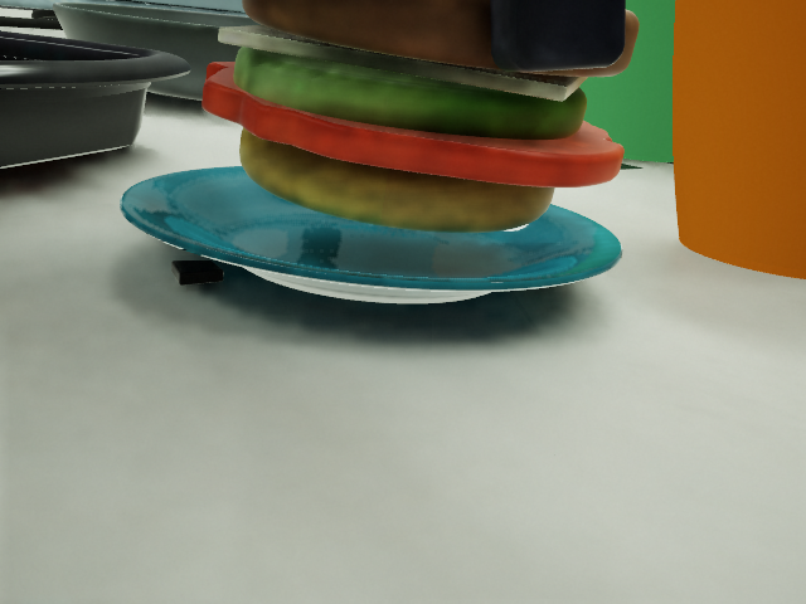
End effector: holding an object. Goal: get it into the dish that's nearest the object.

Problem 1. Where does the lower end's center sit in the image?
[394, 191]

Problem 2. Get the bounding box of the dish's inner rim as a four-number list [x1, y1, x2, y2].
[145, 168, 598, 274]

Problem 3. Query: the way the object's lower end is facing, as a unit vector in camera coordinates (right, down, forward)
[-0.15, 0.92, 0.36]

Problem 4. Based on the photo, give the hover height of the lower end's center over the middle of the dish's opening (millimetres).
4.8 mm

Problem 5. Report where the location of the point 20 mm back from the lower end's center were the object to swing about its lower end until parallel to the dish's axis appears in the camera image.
[404, 89]

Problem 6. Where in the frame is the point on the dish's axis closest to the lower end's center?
[376, 187]

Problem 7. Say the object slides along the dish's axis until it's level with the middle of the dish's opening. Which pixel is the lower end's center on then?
[392, 215]

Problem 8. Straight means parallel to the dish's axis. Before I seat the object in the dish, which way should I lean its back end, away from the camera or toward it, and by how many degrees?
Away from the camera, by 3 degrees.

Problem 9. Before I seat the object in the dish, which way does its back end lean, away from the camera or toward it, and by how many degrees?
Toward the camera, by 3 degrees.

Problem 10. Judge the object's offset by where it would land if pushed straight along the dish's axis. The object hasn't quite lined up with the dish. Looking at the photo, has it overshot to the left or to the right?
It has overshot to the right.

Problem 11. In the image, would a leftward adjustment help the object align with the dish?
Yes

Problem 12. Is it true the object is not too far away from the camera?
Yes

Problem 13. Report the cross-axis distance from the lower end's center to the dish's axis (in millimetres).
4.3 mm
